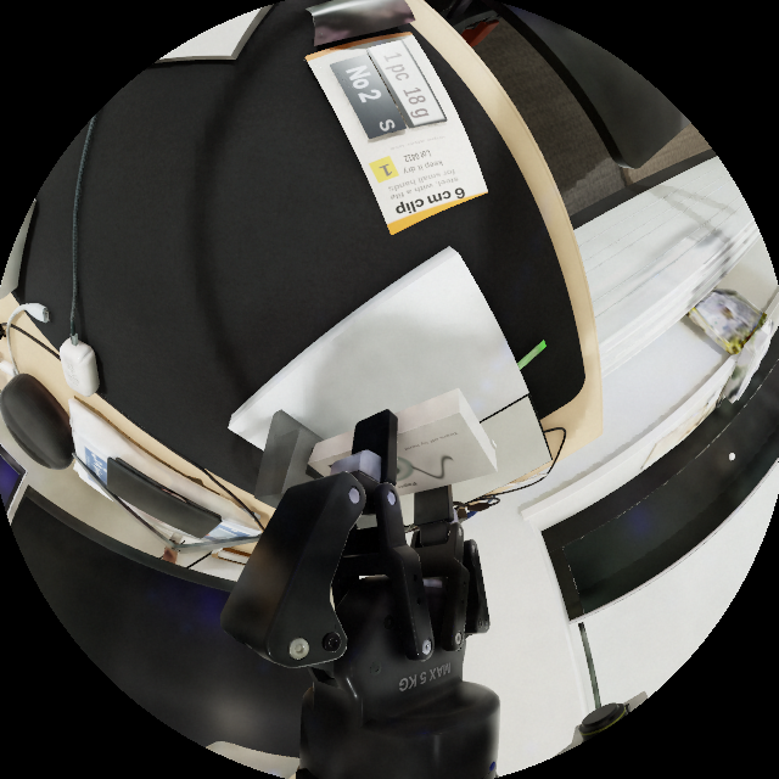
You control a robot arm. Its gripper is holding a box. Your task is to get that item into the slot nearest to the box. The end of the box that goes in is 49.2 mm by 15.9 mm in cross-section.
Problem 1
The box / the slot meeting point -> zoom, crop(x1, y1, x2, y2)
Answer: crop(200, 370, 490, 660)
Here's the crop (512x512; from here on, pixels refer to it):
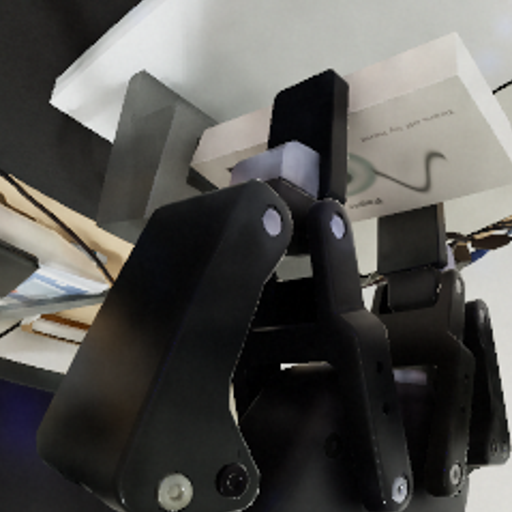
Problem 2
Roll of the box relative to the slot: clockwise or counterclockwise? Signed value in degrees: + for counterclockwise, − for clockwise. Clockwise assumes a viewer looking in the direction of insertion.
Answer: -7
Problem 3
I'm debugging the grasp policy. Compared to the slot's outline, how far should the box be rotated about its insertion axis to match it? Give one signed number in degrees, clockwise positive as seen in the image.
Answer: -7°
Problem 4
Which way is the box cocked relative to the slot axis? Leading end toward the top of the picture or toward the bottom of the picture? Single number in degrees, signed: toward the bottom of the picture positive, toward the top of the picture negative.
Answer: 0
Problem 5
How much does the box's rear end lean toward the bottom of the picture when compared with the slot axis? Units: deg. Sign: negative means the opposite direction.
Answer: 0
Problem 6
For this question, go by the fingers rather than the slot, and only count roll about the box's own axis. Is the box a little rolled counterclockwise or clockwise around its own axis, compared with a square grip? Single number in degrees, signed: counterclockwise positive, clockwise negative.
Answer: -7
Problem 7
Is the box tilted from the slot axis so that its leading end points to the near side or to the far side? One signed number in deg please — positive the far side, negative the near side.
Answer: 0
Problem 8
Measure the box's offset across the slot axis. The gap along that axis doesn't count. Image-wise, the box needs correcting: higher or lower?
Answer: Lower
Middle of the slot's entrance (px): (244, 191)
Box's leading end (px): (244, 186)
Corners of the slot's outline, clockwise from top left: (198, 136), (292, 196), (286, 238), (185, 183)
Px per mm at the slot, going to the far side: 1.9
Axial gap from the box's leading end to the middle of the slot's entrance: 2.7 mm
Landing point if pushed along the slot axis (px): (239, 187)
